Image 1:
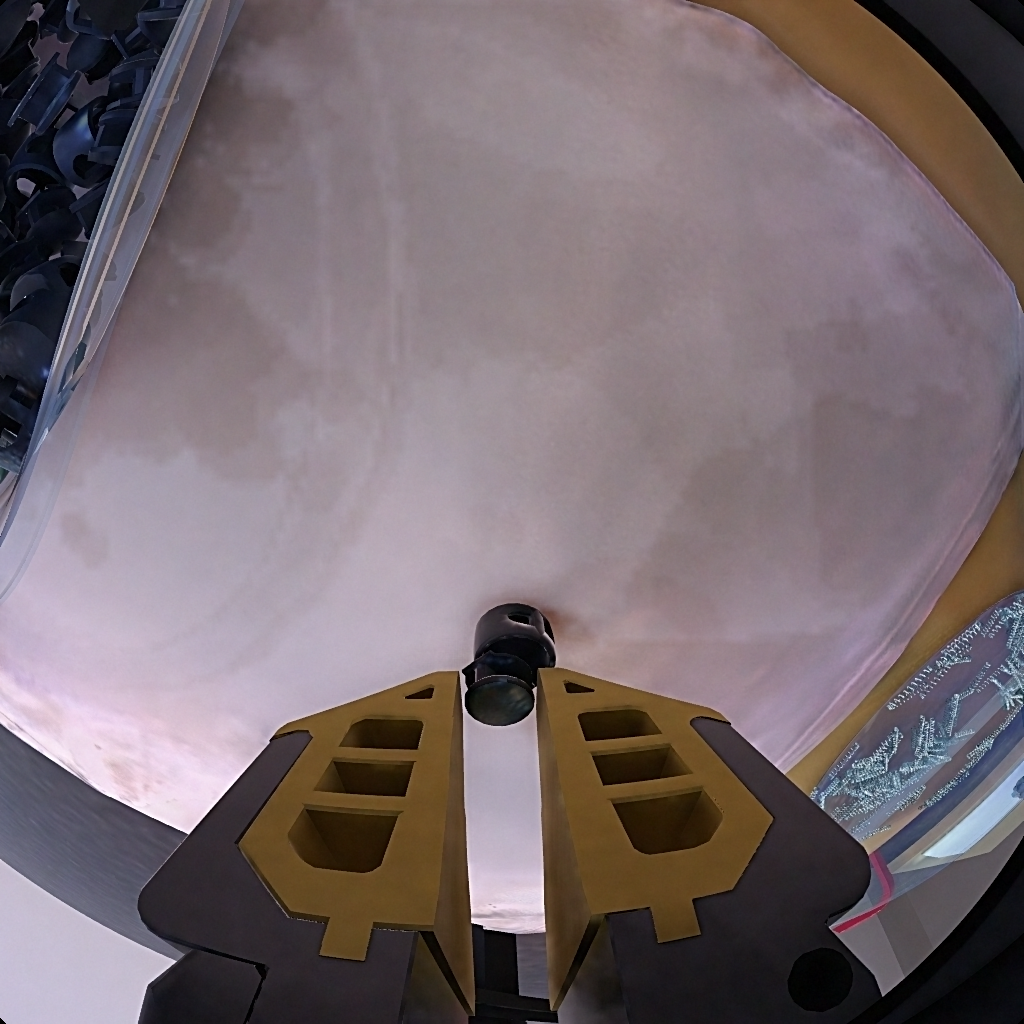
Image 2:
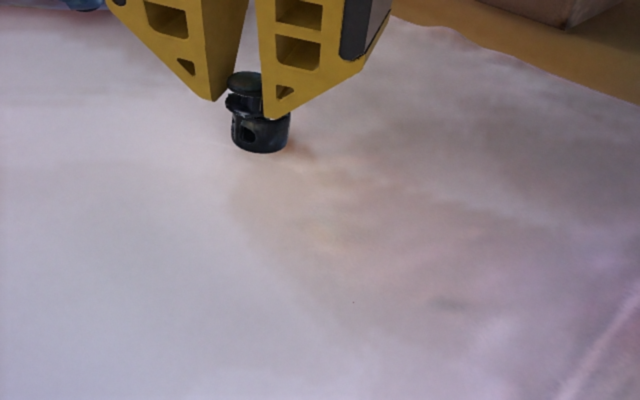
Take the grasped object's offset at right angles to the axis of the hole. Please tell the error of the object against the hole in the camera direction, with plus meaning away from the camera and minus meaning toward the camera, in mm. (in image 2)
-1 mm
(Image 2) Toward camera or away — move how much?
1 mm away from the camera.
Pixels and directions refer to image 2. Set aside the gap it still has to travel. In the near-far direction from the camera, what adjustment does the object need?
Move it farther from the camera.
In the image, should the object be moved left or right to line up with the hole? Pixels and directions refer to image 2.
Right
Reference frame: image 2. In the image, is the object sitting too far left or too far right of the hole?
Left
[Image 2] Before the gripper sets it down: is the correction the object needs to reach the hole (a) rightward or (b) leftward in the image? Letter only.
a
